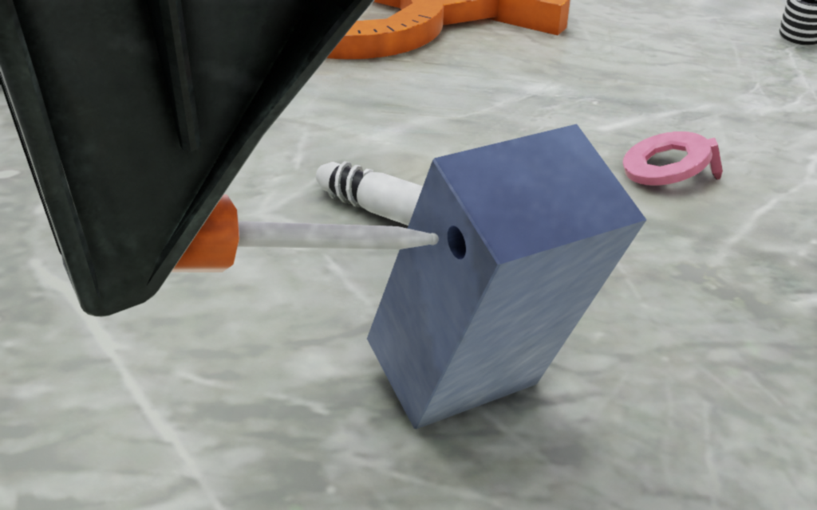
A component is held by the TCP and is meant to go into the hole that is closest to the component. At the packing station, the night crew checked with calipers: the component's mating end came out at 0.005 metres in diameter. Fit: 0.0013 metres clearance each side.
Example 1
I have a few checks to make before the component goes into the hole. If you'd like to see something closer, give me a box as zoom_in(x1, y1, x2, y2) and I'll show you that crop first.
zoom_in(270, 100, 500, 330)
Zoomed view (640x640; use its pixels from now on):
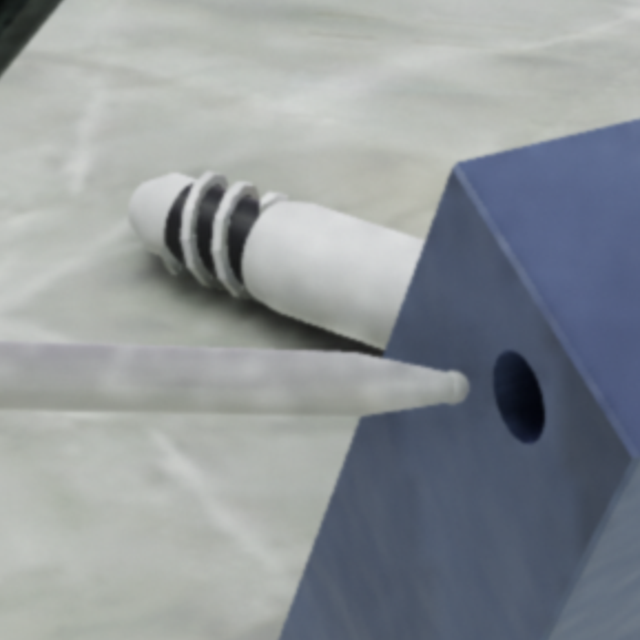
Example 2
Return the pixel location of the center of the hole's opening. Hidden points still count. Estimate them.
(518, 397)
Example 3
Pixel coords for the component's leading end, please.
(466, 387)
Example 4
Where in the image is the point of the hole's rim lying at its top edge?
(505, 350)
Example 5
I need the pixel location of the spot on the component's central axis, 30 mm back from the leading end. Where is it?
(118, 378)
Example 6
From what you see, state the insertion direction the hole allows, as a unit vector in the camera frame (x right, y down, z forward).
[0.87, -0.25, 0.43]
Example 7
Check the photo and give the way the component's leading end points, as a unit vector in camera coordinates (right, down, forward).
[0.86, 0.01, 0.51]
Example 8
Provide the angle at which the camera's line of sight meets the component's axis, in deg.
58°
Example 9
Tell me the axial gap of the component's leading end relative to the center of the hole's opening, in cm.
0.41 cm
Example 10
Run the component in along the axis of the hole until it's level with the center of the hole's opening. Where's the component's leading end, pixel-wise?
(511, 375)
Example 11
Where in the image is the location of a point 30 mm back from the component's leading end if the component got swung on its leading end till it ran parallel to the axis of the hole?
(118, 485)
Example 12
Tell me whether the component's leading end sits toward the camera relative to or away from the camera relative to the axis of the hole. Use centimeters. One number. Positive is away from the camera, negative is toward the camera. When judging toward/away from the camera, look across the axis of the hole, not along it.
0.02
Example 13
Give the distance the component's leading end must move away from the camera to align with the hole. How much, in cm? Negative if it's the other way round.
-0.02
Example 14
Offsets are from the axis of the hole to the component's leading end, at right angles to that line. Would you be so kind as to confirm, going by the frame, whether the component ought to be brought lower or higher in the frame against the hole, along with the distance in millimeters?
Lower, 1.8 mm
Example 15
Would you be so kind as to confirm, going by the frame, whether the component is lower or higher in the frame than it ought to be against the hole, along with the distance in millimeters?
Higher, 1.8 mm
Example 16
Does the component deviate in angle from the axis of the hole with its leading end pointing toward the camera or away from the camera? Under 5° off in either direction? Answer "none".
Away
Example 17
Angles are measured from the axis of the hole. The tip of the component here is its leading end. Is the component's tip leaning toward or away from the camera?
It's leaning away from the camera.
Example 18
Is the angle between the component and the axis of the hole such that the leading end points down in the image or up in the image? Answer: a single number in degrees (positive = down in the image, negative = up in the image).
14
